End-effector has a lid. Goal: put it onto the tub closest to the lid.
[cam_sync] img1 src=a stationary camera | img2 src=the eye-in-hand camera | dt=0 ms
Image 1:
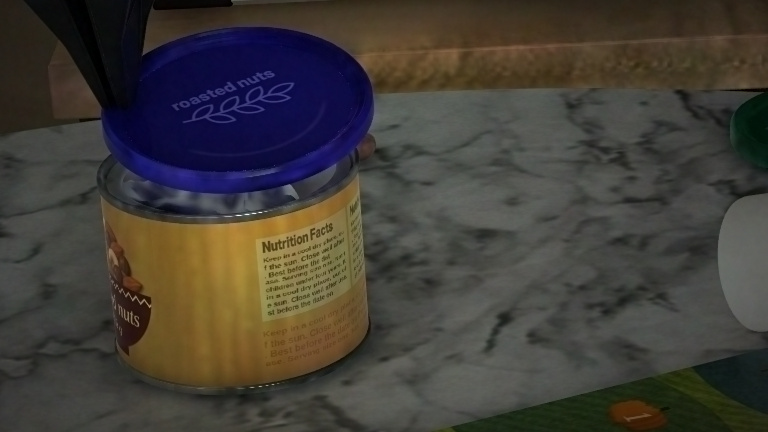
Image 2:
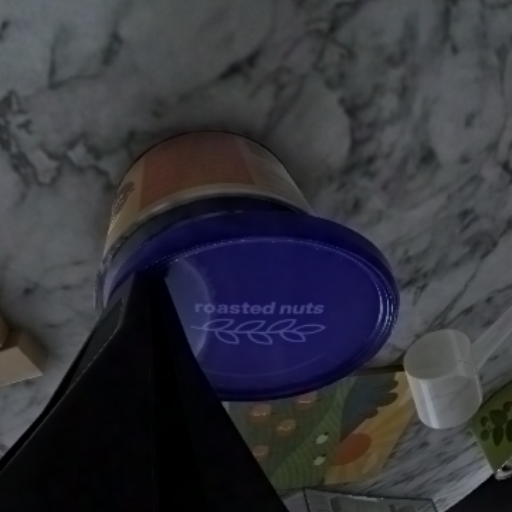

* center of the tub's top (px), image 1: [228, 164]
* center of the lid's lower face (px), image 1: [238, 116]
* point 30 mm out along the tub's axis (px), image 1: [220, 76]
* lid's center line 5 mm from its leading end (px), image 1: [237, 103]
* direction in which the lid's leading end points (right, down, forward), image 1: [0.05, 0.81, 0.59]
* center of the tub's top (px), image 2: [222, 308]
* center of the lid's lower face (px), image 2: [253, 320]
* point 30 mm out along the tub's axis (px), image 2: [234, 376]
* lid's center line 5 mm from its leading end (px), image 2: [254, 334]
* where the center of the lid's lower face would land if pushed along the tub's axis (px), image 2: [246, 294]
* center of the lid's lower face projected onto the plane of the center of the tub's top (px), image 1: [241, 153]
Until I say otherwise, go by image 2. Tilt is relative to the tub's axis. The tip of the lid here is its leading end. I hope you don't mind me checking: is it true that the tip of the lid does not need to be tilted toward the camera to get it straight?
Yes
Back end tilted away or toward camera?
away
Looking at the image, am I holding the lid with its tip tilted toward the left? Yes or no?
No
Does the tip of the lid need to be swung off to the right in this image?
No.
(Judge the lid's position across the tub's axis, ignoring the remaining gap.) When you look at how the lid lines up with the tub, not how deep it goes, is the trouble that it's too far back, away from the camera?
No
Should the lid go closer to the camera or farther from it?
Farther
